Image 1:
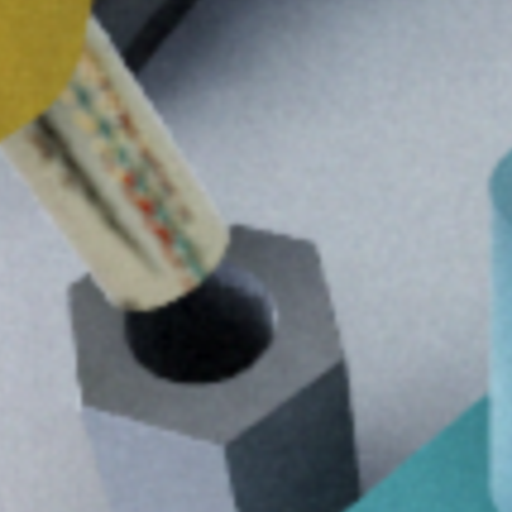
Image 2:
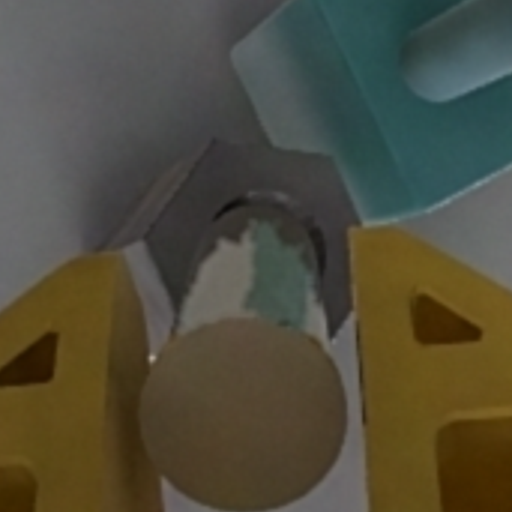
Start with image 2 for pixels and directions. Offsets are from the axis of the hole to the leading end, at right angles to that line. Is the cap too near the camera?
Yes
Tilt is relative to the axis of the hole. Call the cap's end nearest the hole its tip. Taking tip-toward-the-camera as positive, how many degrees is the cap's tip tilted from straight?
-21 degrees
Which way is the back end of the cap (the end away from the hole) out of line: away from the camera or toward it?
Toward it
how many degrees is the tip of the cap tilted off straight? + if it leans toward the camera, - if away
-21°
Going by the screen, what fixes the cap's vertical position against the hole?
Bring it higher
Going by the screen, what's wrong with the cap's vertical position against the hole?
It's low
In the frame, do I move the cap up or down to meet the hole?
up
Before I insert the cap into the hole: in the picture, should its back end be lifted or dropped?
Lifted
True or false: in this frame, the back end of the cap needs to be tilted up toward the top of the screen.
True
